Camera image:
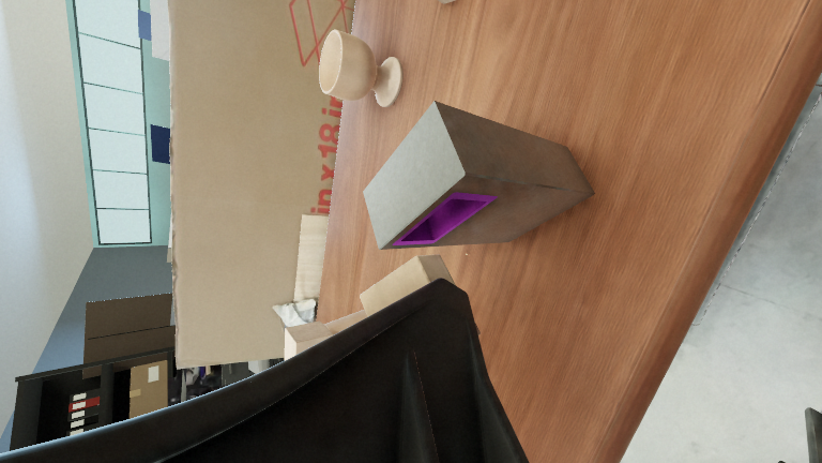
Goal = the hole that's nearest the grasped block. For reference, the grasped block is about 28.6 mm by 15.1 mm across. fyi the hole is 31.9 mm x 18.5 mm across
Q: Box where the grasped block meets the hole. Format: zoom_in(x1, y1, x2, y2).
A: zoom_in(210, 150, 500, 440)
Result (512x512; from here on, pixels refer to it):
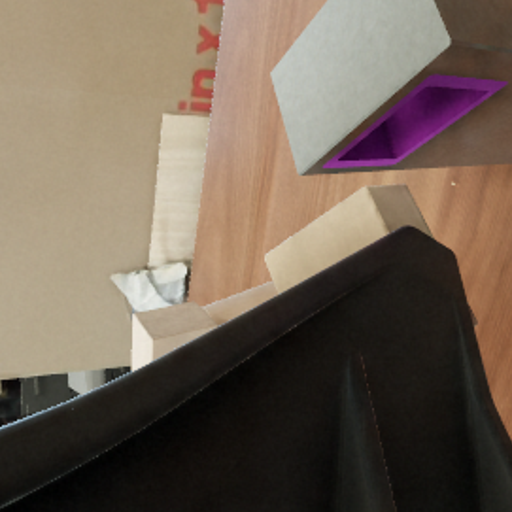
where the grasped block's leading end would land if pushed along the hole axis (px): (314, 151)

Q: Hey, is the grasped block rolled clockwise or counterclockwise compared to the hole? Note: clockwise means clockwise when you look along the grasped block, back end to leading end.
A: clockwise

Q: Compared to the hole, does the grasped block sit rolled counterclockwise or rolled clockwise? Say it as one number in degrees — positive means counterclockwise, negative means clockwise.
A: -16
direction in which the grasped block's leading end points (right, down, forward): [-0.42, -0.85, 0.32]

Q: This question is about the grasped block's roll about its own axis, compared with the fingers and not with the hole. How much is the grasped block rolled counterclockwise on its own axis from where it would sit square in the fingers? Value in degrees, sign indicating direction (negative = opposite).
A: -6
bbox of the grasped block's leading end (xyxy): [261, 182, 406, 256]
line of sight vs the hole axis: 70°
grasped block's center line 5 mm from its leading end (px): (344, 242)

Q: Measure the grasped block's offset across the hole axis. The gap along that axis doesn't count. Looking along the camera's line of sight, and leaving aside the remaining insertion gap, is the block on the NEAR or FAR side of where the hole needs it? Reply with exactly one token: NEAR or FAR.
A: NEAR

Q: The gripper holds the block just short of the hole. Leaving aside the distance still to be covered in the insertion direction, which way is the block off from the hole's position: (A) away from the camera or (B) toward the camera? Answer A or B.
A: B

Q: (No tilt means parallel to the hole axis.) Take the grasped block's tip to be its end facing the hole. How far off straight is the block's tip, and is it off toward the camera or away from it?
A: 2°, toward the camera

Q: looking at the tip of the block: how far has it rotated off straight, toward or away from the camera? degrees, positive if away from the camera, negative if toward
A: -2°

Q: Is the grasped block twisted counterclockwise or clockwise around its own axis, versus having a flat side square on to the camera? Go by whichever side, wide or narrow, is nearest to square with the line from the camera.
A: counterclockwise

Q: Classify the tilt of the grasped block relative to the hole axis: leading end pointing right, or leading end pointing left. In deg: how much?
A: 8° left
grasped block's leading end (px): (333, 219)
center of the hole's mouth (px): (409, 127)
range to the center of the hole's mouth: 11.5 cm
